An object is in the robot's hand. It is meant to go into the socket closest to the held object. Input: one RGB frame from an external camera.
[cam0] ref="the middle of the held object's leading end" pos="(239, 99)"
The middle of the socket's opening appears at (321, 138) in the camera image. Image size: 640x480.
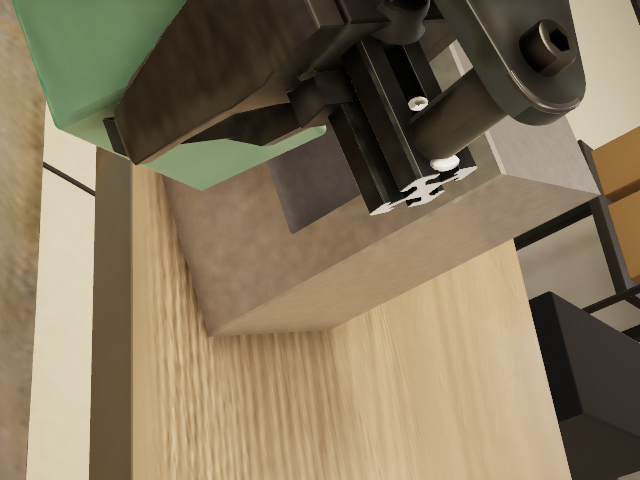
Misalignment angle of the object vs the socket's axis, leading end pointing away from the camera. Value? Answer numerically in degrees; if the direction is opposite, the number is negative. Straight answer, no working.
+22
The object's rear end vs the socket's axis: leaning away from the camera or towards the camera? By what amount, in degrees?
22 degrees towards
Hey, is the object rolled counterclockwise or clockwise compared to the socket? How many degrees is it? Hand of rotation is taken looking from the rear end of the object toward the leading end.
0 degrees
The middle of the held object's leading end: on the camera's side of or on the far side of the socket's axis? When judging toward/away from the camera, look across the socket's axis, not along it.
Far side
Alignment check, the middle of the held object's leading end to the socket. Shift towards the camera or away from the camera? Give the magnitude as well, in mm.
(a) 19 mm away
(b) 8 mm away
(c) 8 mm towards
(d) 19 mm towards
c
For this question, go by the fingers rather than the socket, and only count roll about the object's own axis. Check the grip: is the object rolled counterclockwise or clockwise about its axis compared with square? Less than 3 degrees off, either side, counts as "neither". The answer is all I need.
neither
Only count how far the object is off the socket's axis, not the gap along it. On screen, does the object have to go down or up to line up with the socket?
Down
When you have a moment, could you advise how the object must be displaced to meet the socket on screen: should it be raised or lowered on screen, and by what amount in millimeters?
Lowered, 4 mm
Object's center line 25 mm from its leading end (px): (196, 66)
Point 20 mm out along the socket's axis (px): (263, 126)
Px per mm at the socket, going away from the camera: 3.5
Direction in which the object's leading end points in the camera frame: [0.24, 0.11, 0.97]
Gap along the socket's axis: 20 mm
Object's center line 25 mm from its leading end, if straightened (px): (151, 78)
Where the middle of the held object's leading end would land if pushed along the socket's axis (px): (299, 113)
